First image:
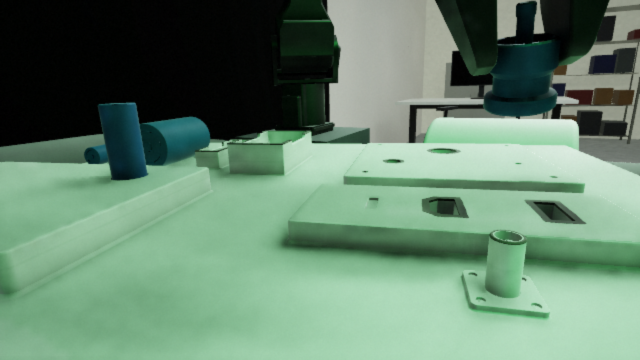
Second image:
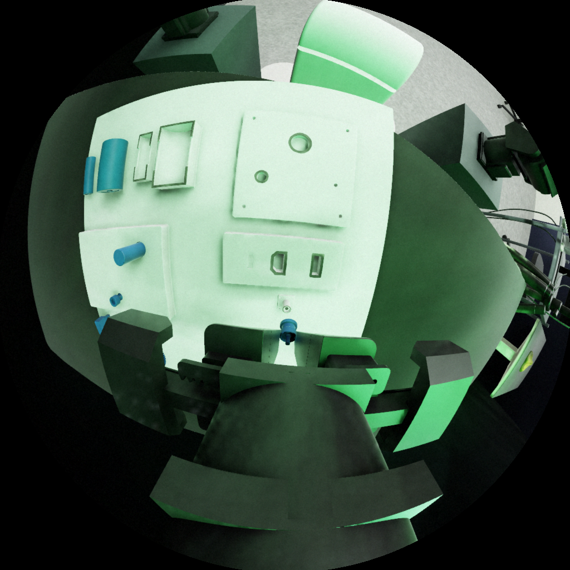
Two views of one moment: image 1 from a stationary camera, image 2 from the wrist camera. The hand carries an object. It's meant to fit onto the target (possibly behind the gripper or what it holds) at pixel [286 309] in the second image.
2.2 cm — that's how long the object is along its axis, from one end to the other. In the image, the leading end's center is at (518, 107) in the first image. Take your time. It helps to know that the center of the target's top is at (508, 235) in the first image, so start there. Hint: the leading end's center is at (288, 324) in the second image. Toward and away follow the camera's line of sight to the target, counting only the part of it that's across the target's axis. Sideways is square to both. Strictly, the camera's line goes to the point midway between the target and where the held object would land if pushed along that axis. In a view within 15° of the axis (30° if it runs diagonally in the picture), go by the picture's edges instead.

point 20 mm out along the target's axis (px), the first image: (516, 157)
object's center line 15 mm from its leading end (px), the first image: (524, 38)
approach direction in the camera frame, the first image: [0.03, 0.97, 0.26]
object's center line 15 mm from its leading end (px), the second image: (288, 337)
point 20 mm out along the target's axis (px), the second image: (288, 319)
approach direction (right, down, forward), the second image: [-0.05, -0.34, 0.94]
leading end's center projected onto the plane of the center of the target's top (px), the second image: (286, 307)
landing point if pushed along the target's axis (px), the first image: (504, 232)
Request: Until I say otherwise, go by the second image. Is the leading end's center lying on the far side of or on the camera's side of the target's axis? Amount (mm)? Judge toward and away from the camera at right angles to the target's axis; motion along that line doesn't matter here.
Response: 1.9 mm to the camera's side
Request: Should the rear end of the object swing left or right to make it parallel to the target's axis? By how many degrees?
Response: 7.3° right
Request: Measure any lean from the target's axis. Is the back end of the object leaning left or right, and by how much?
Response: Left, 7.3°
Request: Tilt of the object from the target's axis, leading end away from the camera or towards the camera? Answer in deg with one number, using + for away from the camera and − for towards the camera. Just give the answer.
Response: -12.2
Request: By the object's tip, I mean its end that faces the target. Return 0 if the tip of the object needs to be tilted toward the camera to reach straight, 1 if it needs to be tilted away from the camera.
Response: 1
